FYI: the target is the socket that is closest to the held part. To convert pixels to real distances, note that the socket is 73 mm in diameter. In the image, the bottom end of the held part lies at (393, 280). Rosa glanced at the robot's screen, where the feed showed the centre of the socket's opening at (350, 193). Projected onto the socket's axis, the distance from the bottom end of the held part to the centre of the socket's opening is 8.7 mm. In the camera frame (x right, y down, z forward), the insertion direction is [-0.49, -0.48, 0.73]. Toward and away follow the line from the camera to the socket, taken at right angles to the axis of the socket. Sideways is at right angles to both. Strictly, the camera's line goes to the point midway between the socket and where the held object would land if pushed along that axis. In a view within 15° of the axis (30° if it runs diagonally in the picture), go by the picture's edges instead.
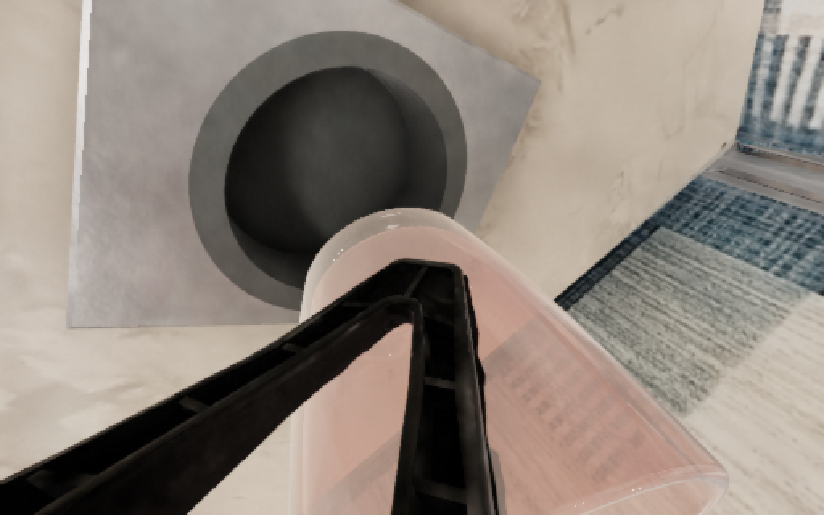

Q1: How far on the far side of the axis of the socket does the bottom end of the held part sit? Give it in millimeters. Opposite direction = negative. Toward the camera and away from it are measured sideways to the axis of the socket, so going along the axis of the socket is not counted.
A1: 32
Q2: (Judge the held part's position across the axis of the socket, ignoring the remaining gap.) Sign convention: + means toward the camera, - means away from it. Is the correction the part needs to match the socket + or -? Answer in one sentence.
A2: The correction is +.
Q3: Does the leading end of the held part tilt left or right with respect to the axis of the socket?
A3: right
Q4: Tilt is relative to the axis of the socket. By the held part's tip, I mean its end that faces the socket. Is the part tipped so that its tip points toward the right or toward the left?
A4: Its tip points toward the right.
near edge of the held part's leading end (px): (340, 227)
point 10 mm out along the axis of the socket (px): (363, 205)
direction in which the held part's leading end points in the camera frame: [-0.30, -0.59, 0.75]
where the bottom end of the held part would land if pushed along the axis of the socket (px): (382, 268)
